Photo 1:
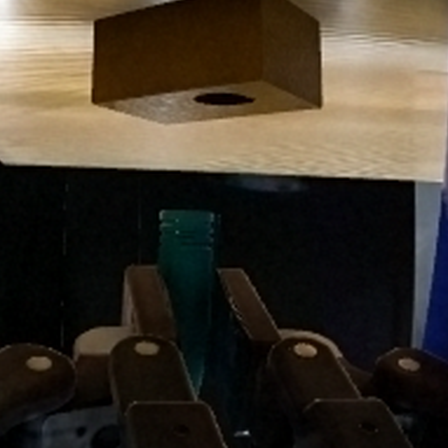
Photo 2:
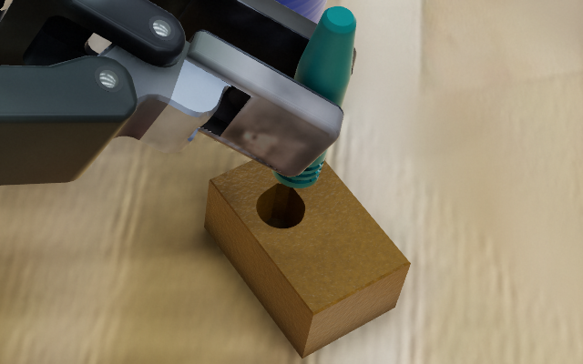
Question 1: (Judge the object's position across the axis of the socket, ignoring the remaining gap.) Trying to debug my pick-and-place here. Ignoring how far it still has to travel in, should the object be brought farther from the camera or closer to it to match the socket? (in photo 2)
Farther

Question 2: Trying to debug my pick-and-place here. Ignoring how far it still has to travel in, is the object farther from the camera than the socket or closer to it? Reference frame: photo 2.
Closer

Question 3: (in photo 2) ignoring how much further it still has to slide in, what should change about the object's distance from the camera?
make it farther

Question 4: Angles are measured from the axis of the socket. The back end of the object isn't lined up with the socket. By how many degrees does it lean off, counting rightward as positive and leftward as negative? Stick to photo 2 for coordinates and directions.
+3°

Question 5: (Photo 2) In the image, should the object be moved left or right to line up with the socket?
Left

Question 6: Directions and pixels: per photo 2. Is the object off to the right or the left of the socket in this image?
The right

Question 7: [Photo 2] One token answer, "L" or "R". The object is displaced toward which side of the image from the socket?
R
